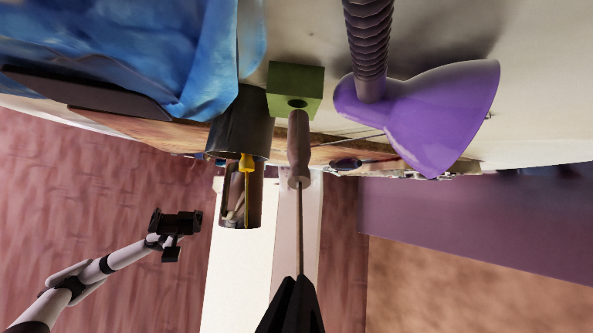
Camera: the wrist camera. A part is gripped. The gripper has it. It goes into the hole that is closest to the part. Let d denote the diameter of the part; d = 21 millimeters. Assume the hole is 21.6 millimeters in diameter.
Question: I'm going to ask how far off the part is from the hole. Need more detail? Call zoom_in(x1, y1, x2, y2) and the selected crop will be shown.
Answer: zoom_in(260, 70, 380, 190)
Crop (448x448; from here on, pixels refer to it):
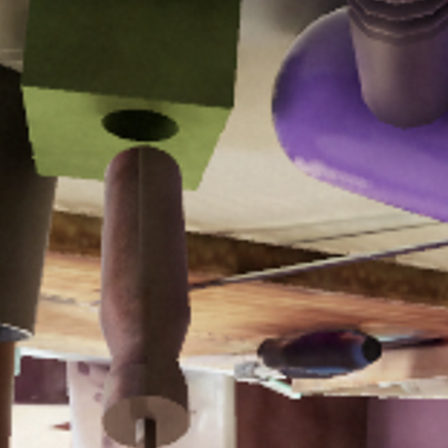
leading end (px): (143, 170)
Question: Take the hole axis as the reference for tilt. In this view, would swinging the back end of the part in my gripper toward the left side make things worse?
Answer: No
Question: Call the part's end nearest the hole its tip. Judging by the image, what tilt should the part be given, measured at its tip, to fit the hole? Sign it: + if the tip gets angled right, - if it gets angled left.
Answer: 3°
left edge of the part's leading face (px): (111, 168)
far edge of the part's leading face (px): (142, 196)
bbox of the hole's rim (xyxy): [101, 109, 178, 142]
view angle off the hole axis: 67°
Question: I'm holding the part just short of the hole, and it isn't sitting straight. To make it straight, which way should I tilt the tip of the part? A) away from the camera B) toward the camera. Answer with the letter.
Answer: B
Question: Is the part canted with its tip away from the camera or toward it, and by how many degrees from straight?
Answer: Tip away from the camera, 35°
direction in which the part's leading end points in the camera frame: [0.00, -0.75, 0.66]
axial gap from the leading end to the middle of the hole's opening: 12 mm
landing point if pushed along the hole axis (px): (146, 126)
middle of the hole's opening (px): (140, 126)
